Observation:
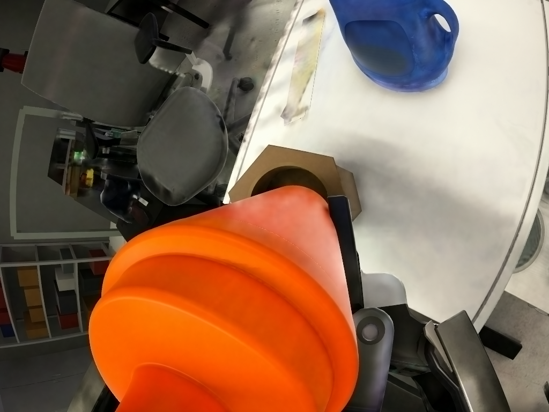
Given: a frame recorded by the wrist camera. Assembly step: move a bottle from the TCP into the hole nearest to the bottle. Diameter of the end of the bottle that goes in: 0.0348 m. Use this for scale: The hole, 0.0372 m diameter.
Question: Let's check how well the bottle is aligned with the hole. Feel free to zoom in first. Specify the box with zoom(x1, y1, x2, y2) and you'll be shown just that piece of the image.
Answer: zoom(110, 122, 400, 412)
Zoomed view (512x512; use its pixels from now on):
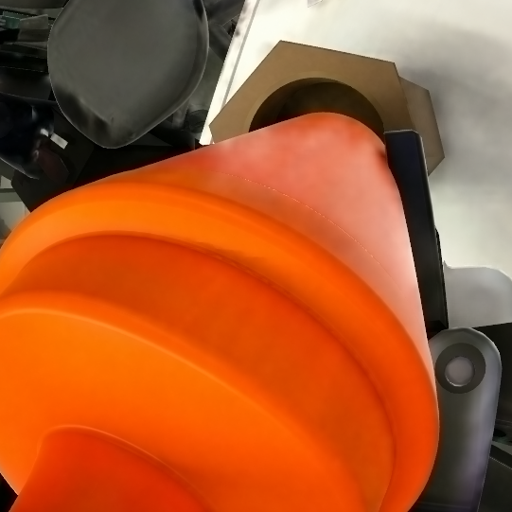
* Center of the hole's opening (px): [315, 149]
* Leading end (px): [324, 183]
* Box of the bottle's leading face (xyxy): [256, 112, 395, 249]
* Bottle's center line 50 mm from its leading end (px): [282, 254]
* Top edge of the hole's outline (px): [316, 77]
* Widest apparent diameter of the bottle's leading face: 140 px
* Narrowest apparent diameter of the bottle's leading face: 136 px
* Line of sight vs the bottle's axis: 13°
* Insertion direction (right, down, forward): [0.18, -0.11, 0.98]
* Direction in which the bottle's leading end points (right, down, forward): [0.19, -0.12, 0.97]
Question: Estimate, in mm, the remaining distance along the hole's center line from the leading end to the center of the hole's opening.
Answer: Unclear when looking along the axis: probably 0 to 9 mm. A side view would settle it.
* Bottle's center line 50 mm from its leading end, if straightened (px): [284, 249]
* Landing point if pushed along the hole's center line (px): [327, 178]
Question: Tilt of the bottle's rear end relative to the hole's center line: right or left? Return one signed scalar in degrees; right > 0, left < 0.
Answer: 0
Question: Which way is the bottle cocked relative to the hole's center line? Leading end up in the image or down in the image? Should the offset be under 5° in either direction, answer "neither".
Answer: neither
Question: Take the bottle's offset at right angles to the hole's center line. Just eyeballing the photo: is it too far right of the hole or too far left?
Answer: It's too far right.
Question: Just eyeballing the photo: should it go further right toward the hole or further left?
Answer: It should go further left.
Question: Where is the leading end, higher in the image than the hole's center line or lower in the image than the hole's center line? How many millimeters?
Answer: Lower, 7.4 mm
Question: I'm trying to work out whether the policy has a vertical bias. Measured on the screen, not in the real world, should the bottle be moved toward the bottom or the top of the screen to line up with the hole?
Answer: Top
